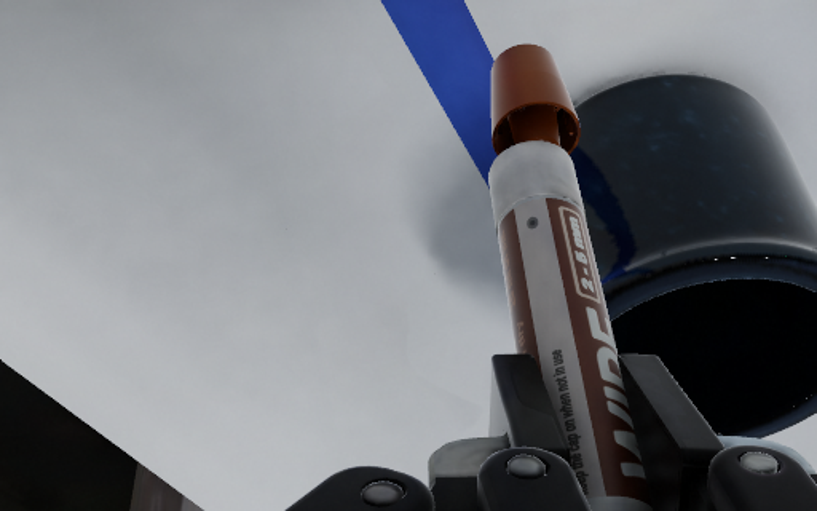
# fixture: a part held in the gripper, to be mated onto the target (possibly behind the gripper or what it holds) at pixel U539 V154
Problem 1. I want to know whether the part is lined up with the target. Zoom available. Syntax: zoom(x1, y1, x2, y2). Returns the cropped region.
zoom(440, 80, 650, 290)
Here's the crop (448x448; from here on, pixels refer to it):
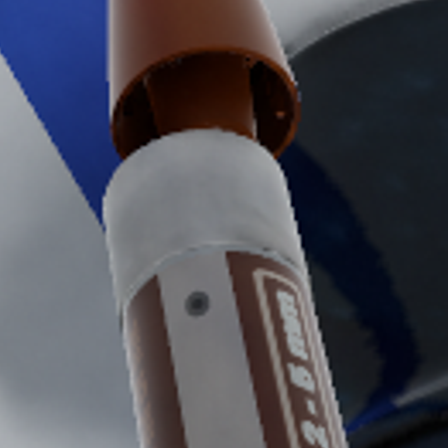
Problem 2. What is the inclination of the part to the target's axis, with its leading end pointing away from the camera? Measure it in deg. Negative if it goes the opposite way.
1
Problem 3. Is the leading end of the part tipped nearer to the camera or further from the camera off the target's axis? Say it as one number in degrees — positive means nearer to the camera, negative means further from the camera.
-1
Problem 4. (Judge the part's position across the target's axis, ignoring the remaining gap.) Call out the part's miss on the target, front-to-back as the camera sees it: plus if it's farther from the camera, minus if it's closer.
+4.2 mm
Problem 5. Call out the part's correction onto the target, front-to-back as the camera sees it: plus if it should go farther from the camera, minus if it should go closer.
-4.2 mm
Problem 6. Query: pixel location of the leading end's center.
[193, 198]
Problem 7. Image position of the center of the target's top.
[212, 159]
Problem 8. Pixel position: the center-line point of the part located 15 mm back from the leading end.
[214, 304]
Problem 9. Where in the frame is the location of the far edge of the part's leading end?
[206, 262]
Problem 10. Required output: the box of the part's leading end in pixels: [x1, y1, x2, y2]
[102, 128, 285, 264]
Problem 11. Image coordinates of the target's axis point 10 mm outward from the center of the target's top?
[226, 230]
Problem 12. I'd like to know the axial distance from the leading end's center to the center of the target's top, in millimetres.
0.5 mm
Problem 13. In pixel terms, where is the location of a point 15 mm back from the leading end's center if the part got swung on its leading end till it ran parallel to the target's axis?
[213, 307]
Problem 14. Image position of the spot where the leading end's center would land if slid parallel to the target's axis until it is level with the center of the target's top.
[193, 195]
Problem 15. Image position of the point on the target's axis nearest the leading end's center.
[213, 162]
